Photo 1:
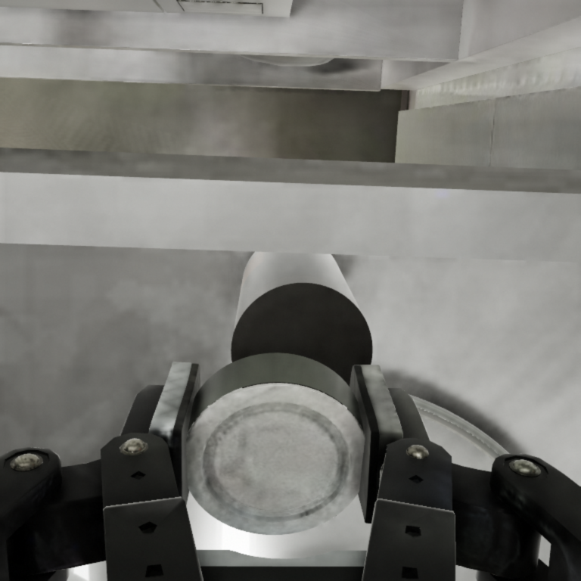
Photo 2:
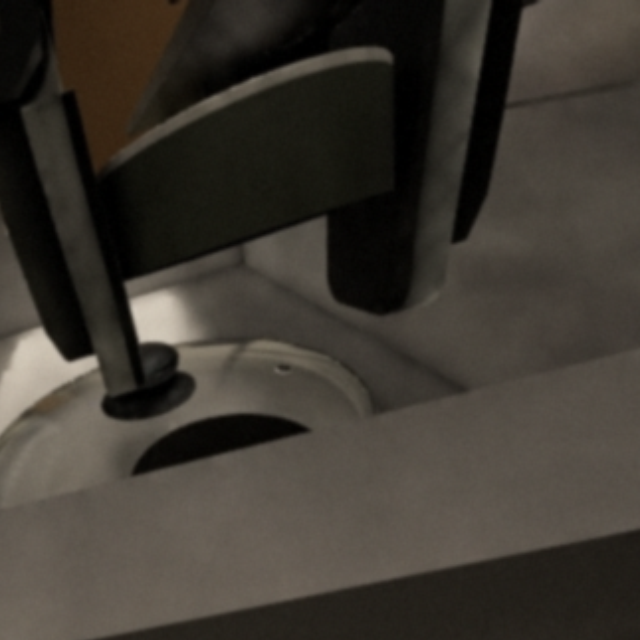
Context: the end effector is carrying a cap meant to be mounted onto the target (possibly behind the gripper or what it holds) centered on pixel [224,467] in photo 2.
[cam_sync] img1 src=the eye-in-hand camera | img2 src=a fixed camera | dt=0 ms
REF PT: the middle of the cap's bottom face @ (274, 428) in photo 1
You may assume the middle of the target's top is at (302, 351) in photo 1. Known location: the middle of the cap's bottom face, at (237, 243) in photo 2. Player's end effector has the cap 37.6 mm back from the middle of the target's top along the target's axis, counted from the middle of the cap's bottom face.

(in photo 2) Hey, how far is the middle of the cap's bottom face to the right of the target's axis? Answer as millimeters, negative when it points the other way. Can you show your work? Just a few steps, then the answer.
Leading end at (237, 243), target at (224, 467)
Gap along the axis ≈ 37.6 mm
Pushed straight on, it lands at (253, 440)
Its miss has a component of 31.7 px to the right
Scale that way ≈ 5.02 px/mm
Offset = 31.7 / 5.02 = 6.3 mm
Answer: 6.3
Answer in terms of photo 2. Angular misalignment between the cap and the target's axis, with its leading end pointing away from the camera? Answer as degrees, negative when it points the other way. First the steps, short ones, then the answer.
If it were straight, the cap would be seen about 80° from end-on
It's seen about 91° from end-on
Its rear end leans 91 - 80 = 11° further from the camera, so its leading end points nearer to the camera
Answer: -11
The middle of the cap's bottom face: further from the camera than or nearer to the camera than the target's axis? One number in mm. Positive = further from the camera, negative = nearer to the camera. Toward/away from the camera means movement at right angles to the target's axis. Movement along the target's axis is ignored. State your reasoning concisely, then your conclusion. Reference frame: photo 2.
Photo 2: leading end at (237, 243), target at (224, 467)
Photo 1: leading end at (274, 428), target at (302, 351)
Let g be the gap along the axis, d the offset away from photo 2's camera, and s the offset to the right in photo 2
s ≈ 6.3 mm
In photo 2 it looks 34.2 mm out along the axis: 0.78 g + 0.62 d - 0.03 s = 34.2
In photo 1 it looks 16.4 mm out along the axis: 0.31 g + 0.87 d - 0.38 s = 16.4
Solving: g = 37.6 mm, d = 8.2 mm
Answer: 8.2
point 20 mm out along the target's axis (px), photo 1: (306, 376)
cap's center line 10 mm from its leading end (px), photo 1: (275, 455)
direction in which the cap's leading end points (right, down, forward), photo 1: [-0.04, -0.42, 0.91]
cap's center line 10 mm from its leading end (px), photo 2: (226, 167)
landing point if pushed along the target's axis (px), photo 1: (273, 372)
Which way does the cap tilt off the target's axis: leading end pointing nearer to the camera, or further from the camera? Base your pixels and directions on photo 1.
nearer
